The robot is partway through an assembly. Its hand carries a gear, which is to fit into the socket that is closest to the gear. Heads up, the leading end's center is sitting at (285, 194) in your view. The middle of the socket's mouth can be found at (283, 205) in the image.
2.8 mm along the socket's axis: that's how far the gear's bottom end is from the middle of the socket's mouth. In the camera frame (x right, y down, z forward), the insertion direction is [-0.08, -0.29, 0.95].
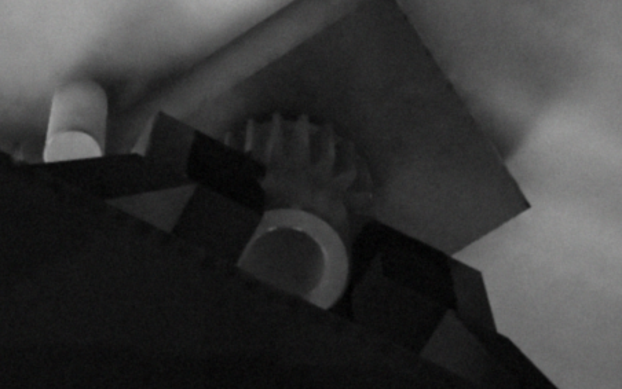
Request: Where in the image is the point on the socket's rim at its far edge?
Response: (301, 285)

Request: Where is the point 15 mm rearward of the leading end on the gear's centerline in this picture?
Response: (285, 245)

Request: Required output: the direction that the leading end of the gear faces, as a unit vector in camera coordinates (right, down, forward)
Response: [0.01, -0.28, 0.96]

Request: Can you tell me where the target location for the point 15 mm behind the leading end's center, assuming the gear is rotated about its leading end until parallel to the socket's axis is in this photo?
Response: (297, 246)

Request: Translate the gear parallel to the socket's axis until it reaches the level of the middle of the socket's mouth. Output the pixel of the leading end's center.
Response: (283, 185)

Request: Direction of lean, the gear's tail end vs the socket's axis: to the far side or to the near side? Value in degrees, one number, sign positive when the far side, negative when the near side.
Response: -1.9

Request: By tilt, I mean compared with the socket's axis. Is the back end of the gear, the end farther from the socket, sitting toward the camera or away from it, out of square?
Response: Toward the camera

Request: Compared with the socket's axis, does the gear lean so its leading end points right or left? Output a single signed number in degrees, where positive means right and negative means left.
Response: 5.3

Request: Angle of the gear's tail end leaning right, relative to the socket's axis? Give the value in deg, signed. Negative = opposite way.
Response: -5.3

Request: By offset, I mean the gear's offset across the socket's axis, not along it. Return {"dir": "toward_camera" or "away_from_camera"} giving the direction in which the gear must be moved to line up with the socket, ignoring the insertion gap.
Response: {"dir": "away_from_camera"}

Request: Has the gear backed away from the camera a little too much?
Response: No
